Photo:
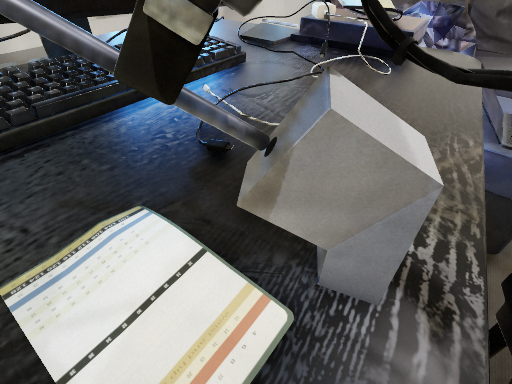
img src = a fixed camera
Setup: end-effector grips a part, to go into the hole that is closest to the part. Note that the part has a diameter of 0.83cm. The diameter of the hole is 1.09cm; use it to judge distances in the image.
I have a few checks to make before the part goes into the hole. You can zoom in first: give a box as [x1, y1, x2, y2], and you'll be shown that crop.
[190, 90, 290, 190]
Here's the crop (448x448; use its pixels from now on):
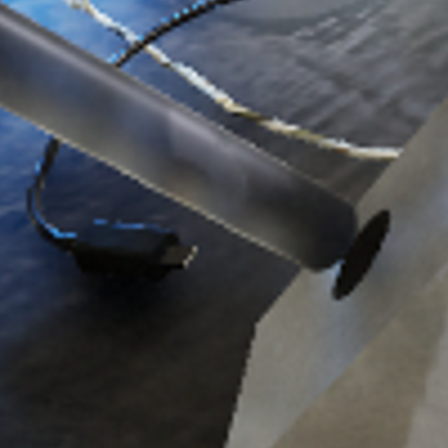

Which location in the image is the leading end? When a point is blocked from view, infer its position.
[337, 239]

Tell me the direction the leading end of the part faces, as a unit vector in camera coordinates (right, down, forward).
[0.80, 0.35, 0.49]

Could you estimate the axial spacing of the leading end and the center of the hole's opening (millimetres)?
3.1

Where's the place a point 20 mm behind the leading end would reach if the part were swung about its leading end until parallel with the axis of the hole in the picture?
[169, 140]

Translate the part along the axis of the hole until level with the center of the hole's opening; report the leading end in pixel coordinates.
[361, 254]

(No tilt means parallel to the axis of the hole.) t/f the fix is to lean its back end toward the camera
false

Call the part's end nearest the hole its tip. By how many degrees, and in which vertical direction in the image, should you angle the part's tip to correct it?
2° down

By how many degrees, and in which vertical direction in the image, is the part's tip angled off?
2° up

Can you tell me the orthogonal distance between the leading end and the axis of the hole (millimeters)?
0.2
